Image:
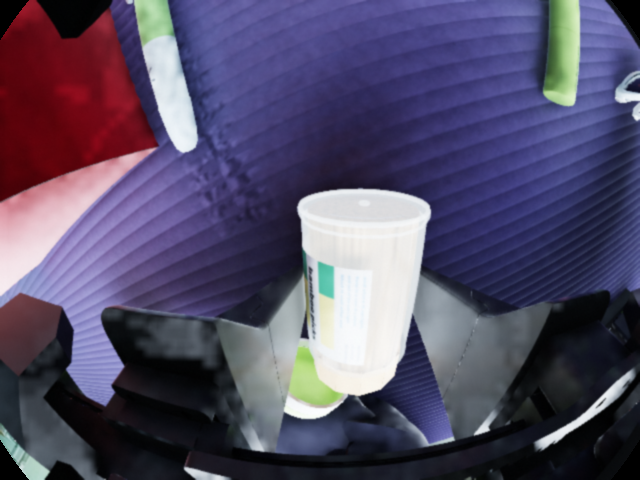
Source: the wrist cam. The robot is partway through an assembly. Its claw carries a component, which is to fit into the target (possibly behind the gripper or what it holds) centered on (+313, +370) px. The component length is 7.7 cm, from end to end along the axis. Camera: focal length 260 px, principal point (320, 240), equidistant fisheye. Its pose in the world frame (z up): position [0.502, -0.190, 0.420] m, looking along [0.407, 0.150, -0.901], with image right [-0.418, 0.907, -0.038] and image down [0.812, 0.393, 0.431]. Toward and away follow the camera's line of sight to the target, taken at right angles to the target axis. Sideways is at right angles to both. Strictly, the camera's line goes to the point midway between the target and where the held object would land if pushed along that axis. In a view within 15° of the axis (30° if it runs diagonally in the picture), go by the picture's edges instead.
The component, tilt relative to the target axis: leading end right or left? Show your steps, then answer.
Leading end at (355, 362)
50 mm back along its center line: (361, 272)
If it were straight, that would be at (418, 286)
The difference has a component of 53.6 px left
At about 2.62 px/mm, that's 53.6 / 2.62 = 20.5 mm
Its tail end leans asin(20.5 / 50) = 24° that way, so its leading end points right
=> Right
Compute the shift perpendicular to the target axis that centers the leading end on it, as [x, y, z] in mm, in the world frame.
[0.0, -13.3, -3.8]
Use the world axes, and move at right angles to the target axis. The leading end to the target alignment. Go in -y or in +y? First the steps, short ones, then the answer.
Move right ≈ -13.3 mm, along [0.00, 0.86, 0.52]
Move away from the camera ≈ -3.6 mm, along [0.00, 0.52, -0.86]
y: -13.3 × 0.86 + -3.6 × 0.52 = -13.3 mm
=> -y
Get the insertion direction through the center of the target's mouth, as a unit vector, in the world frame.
[1.00, 0.00, 0.00]
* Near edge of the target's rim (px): (290, 393)
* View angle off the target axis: 41°
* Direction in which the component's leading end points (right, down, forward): [0.03, 0.92, 0.38]
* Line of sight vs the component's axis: 41°
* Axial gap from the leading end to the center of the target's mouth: 20.5 mm
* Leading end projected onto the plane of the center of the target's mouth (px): (336, 383)
